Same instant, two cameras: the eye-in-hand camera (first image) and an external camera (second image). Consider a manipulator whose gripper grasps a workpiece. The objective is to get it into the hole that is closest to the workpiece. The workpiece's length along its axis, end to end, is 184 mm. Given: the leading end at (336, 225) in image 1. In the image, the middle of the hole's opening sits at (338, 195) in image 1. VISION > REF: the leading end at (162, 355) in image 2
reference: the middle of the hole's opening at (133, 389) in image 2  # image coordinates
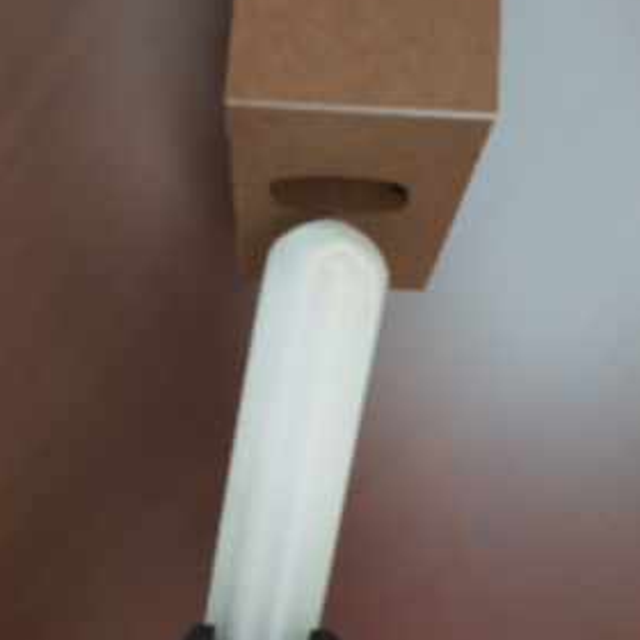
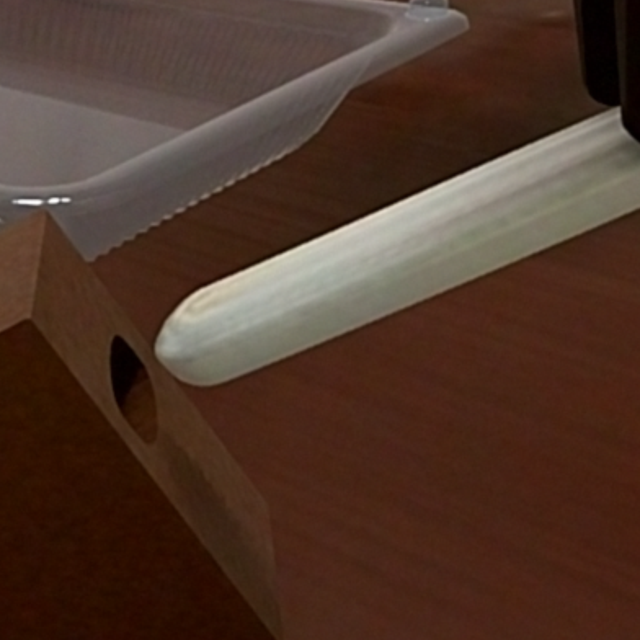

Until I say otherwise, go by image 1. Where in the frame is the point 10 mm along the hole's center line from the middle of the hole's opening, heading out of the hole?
(334, 258)

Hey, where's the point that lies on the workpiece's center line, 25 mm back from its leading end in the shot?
(303, 390)

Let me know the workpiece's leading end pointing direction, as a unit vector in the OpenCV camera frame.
[0.20, -0.96, 0.21]

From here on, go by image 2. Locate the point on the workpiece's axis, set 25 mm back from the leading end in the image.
(344, 276)

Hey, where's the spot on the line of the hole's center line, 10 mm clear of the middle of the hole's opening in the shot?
(201, 357)

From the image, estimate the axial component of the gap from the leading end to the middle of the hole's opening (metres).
0.0060

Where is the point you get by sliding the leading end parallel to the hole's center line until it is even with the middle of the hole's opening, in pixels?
(122, 374)

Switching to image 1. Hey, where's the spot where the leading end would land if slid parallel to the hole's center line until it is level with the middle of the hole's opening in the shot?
(338, 186)

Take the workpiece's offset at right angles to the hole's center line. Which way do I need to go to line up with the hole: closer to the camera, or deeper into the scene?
Deeper into the scene.

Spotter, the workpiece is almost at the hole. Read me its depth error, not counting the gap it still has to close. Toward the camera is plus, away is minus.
+2.8 mm

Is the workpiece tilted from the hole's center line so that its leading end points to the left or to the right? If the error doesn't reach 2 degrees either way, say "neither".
Right

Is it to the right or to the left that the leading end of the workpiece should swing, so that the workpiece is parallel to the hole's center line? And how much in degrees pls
6 degrees left

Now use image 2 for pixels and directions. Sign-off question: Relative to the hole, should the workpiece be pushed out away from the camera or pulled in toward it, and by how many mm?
Out away from the camera, 1.3 mm

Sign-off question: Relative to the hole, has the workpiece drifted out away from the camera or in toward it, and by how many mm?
In toward the camera, 1.3 mm
